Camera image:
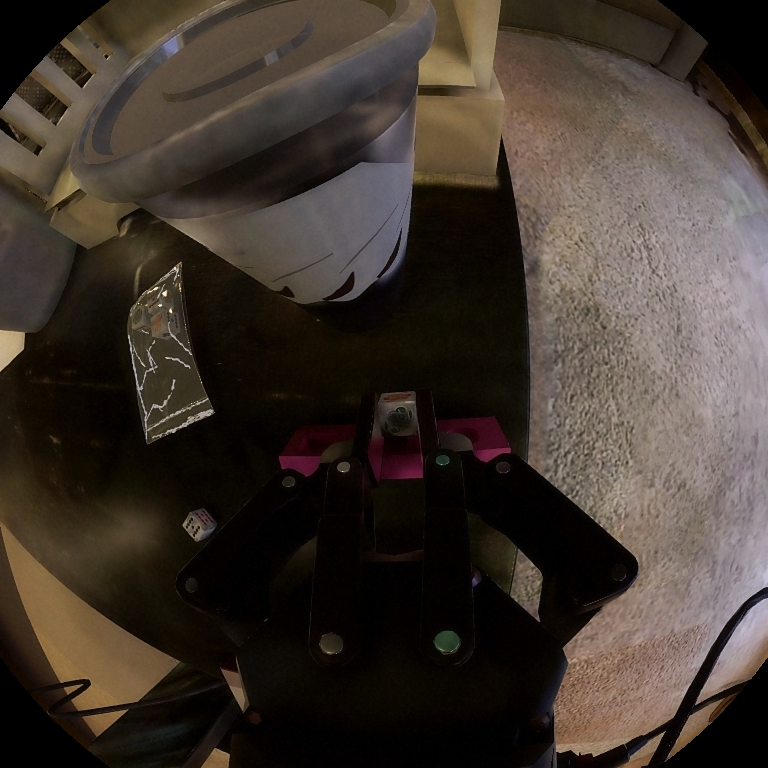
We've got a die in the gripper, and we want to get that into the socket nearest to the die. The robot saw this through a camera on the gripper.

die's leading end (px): (400, 429)
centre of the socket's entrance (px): (389, 439)
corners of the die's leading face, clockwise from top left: (384, 423), (418, 421), (418, 435), (381, 438)
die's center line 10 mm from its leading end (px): (398, 408)
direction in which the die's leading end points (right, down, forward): [0.10, 0.96, 0.25]
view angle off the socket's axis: 61 degrees
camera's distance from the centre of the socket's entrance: 15.5 cm
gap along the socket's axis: 8.5 mm
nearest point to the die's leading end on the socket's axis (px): (387, 423)
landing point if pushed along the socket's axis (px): (402, 445)
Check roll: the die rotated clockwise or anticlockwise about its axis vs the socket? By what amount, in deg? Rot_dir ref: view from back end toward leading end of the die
0 degrees
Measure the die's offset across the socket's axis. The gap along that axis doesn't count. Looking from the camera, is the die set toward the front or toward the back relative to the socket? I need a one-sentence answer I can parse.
It is set toward the front.
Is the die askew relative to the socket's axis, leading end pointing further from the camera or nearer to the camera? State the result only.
nearer
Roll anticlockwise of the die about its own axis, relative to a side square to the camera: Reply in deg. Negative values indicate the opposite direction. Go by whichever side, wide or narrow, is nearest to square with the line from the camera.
-4
